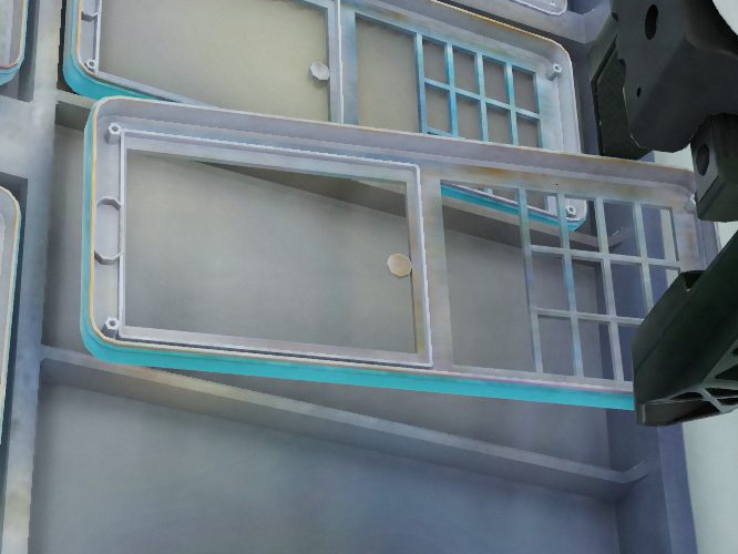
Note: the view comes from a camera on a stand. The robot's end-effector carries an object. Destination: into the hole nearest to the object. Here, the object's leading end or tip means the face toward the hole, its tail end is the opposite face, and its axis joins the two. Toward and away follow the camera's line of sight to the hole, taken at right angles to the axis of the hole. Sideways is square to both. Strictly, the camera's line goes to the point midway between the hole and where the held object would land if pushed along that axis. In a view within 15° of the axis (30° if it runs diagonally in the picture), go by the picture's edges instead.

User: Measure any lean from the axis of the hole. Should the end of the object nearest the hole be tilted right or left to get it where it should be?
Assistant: left

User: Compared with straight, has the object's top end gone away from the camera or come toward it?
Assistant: Toward

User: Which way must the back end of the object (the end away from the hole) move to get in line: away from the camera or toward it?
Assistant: Away from the camera

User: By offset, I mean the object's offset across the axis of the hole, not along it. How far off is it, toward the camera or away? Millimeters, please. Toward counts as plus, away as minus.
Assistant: +18.1 mm
